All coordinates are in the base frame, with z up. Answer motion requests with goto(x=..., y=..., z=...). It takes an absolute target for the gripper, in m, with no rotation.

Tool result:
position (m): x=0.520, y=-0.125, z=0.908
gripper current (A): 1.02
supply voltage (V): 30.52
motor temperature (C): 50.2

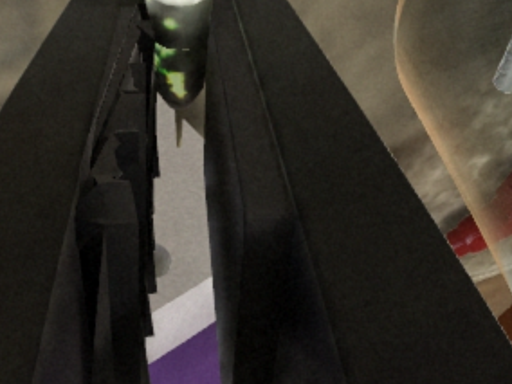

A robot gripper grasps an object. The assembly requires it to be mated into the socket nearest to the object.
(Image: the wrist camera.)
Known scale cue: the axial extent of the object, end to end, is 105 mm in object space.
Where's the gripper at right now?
x=0.520, y=-0.125, z=0.908
